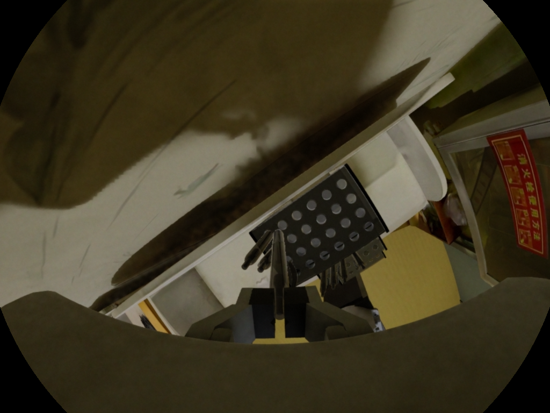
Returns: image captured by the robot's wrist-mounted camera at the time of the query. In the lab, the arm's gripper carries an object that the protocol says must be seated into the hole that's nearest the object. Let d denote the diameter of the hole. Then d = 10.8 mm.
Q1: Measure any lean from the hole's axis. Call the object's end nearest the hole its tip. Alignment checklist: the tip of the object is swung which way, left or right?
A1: left

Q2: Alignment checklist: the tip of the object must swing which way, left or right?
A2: right

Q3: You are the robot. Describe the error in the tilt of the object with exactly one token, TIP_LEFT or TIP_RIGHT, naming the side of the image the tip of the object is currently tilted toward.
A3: TIP_LEFT

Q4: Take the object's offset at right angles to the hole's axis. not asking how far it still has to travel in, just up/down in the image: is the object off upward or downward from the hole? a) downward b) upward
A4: a

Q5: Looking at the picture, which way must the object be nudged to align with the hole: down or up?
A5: Up
